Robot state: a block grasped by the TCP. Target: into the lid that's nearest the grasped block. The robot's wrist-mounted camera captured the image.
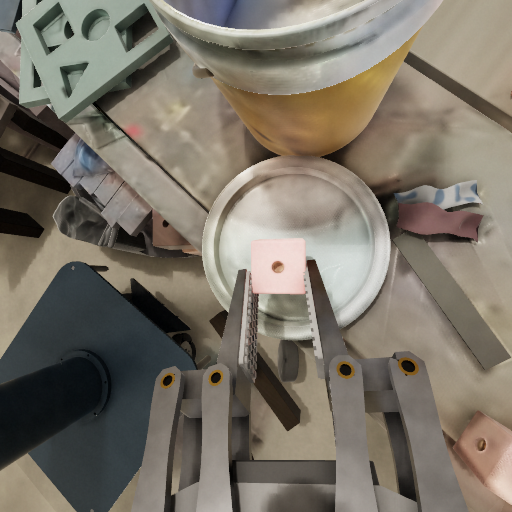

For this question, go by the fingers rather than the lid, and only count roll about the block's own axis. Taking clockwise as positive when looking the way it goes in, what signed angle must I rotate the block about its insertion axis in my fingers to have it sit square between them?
-8°
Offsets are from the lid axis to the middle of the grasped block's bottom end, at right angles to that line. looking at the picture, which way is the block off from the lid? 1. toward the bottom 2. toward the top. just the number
1
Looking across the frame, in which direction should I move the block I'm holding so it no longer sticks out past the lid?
To the right.
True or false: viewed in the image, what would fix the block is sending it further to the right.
True
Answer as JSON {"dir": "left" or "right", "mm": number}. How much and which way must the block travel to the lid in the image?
{"dir": "right", "mm": 4.7}
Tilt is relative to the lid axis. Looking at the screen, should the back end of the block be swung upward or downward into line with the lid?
upward
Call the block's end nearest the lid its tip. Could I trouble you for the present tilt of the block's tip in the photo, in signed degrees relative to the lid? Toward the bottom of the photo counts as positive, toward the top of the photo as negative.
-10°
